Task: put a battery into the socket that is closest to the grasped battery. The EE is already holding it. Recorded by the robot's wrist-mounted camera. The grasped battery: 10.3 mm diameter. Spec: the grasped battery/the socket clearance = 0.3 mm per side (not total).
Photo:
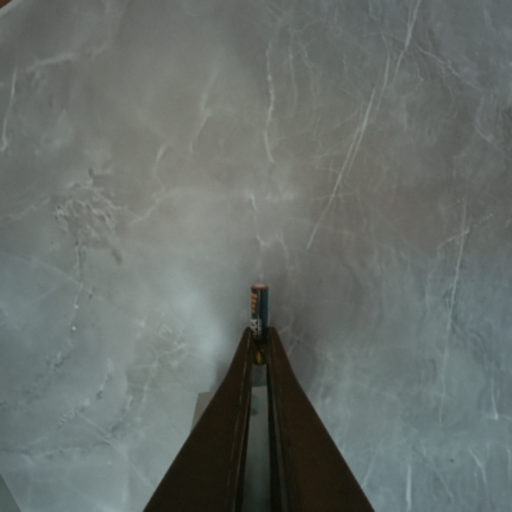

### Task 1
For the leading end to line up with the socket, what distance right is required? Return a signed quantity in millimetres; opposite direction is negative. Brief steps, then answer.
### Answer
Leading end at x=259, y=360, socket at x=251, y=404
Gap along the axis ≈ 27.0 mm
Pushed straight in, it lands at x=258, y=394
Its miss has a component of 7.4 px right
Scale that way ≈ 1.66 px/mm
Offset = 7.4 / 1.66 = 4.5 mm
Answer: -4.5
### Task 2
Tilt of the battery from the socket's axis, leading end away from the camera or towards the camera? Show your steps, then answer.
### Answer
If it were straight, the battery would be seen about 40° from end-on
It's seen about 50° from end-on
Its rear end leans 50 - 40 = 10° away from the camera, so its leading end points towards the camera
Answer: Towards
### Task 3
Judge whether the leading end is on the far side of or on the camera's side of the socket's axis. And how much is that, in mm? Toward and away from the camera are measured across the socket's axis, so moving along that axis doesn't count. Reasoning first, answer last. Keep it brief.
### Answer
Leading end at x=259, y=360, socket at x=251, y=404
Gap along the axis ≈ 27.0 mm
Pushed straight in, it lands at x=258, y=394
Its miss has a component of 10.2 px away from the camera
Scale that way ≈ 1.89 px/mm
Offset = 10.2 / 1.89 = 5.4 mm
Answer: Far side, 5.4 mm
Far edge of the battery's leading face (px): x=259, y=354
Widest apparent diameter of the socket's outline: 22 px
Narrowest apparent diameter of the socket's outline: 19 px
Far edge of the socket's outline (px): x=251, y=394
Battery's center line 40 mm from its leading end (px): x=259, y=293
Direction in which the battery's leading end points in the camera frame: [0.00, 0.99, 0.13]
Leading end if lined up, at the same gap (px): x=251, y=369
